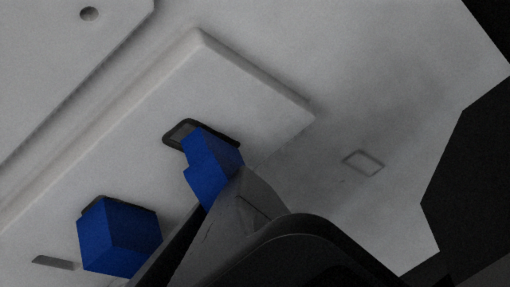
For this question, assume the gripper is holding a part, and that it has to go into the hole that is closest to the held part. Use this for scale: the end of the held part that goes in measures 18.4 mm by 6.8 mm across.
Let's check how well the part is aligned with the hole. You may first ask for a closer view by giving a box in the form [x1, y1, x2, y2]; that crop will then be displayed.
[140, 90, 260, 210]
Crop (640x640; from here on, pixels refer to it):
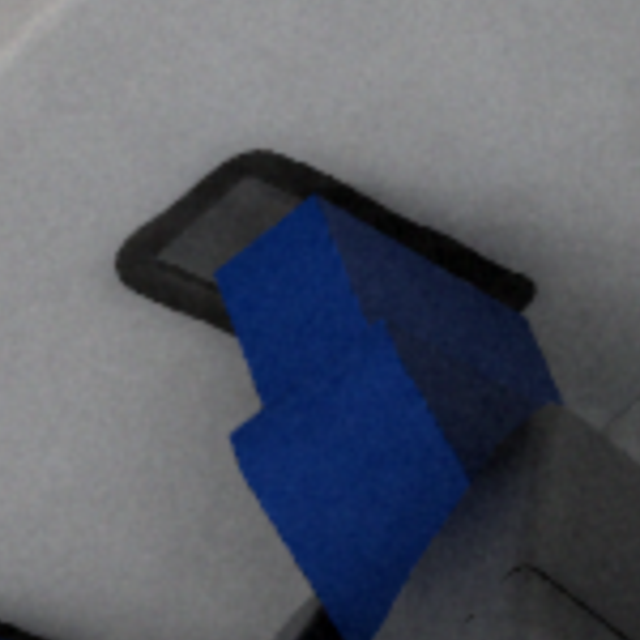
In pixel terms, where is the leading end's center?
(375, 296)
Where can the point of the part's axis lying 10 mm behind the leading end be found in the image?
(437, 448)
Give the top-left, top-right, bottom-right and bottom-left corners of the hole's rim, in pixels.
(146, 263), (249, 172), (504, 298), (405, 379)
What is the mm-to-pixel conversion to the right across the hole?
19.4
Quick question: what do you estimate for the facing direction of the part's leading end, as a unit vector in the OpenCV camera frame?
[-0.35, -0.75, 0.57]
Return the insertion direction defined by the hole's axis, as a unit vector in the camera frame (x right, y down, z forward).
[-0.31, -0.74, 0.59]
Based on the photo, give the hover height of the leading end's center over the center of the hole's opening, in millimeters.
2.4 mm
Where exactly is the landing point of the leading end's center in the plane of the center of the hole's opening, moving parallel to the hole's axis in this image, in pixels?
(363, 262)
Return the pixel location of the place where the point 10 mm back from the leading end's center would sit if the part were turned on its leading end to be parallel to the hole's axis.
(429, 448)
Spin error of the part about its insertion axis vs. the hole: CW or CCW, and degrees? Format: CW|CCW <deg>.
CW 5
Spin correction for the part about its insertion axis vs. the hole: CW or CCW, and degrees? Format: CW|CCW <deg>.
CCW 5
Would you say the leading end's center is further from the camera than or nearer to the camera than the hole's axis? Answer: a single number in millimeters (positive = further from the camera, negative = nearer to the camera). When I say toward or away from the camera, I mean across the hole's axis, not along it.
-0.6
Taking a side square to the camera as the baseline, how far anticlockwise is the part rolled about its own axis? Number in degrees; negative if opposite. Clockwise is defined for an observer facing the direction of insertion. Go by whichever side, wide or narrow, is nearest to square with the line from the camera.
25
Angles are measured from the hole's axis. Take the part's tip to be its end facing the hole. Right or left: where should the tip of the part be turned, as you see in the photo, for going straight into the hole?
right
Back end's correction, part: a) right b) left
b
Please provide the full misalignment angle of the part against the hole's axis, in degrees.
3 deg
